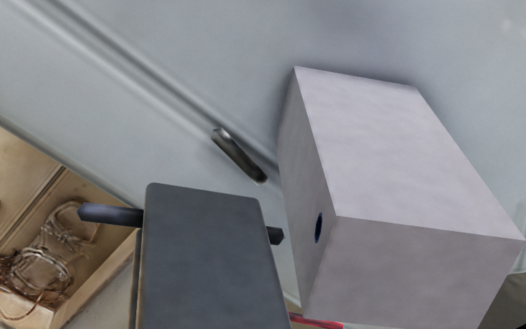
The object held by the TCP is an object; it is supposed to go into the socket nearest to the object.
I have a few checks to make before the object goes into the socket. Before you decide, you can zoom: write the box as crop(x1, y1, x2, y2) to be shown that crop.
crop(250, 180, 350, 280)
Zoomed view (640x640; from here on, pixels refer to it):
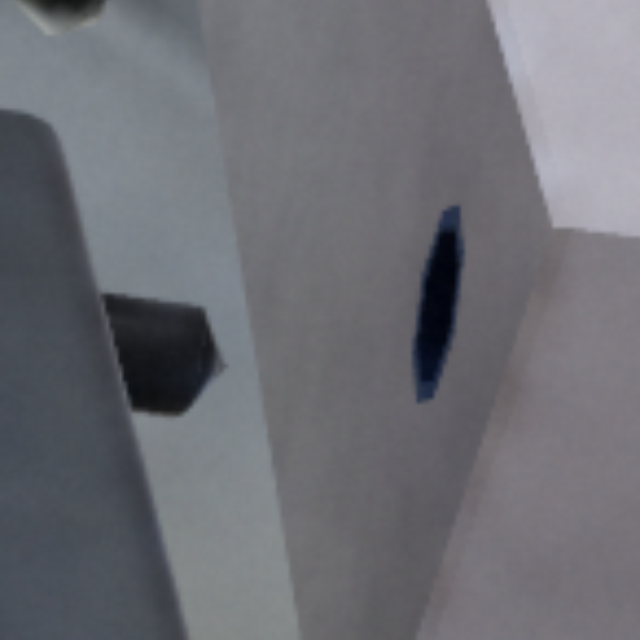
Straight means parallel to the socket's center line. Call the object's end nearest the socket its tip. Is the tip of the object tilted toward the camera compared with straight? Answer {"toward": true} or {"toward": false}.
{"toward": false}
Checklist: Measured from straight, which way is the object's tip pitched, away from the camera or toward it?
The tip is pitched 7° away from the camera.
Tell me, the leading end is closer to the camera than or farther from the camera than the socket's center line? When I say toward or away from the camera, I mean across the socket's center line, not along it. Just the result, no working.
farther
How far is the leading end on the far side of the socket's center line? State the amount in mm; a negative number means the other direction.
7
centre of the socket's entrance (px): (437, 304)
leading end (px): (226, 366)
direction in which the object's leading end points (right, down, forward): [0.95, 0.16, 0.27]
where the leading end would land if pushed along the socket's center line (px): (376, 385)
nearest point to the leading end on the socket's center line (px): (280, 284)
